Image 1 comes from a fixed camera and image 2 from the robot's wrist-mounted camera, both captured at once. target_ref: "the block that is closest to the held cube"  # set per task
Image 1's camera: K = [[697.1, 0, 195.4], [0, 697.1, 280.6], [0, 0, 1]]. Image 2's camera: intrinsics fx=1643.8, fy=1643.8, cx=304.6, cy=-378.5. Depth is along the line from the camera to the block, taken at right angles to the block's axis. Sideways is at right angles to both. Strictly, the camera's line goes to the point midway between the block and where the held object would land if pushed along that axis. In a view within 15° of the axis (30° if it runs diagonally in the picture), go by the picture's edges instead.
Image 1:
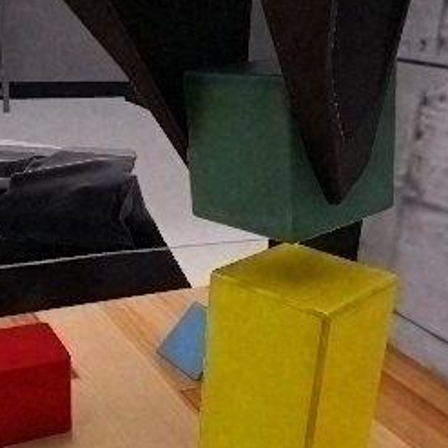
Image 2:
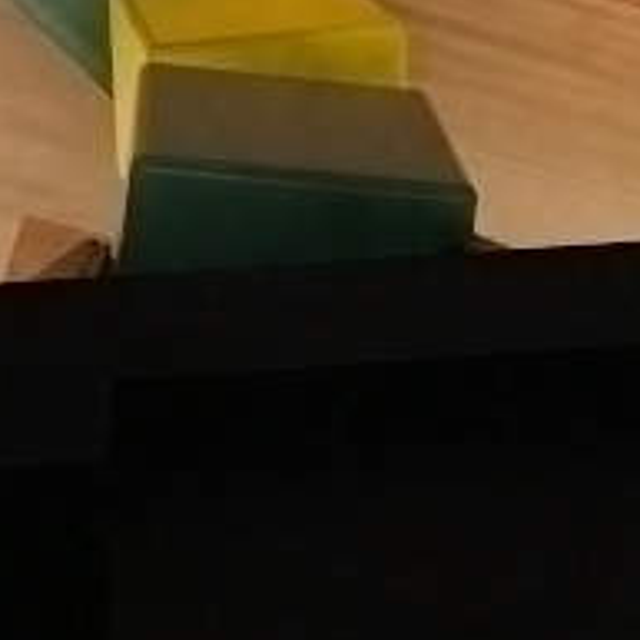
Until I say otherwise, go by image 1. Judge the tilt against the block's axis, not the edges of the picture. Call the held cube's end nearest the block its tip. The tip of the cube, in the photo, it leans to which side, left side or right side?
right
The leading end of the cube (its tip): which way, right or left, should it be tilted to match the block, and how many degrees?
Left, 8°
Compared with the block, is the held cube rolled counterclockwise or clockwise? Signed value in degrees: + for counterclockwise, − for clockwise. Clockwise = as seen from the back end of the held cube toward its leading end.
-10
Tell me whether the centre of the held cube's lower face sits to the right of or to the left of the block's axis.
Left
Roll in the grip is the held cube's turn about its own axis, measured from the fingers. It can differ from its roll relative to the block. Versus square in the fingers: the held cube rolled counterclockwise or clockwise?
Clockwise
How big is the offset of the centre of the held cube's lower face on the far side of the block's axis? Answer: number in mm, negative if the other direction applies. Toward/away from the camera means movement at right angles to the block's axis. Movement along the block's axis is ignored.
+1
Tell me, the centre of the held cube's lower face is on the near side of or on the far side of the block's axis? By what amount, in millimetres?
1 mm to the far side
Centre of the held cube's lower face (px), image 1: (291, 213)
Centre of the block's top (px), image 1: (305, 271)
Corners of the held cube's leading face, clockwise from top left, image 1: (190, 217), (289, 187), (396, 209), (292, 247)
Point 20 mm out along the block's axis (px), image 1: (317, 177)
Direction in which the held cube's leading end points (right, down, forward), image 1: [0.08, 0.93, 0.37]
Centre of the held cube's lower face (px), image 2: (267, 216)
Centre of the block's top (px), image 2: (287, 167)
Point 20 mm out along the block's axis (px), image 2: (323, 221)
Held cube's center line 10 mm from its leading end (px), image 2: (273, 256)
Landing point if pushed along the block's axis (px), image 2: (249, 184)
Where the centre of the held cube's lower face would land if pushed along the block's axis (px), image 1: (285, 267)
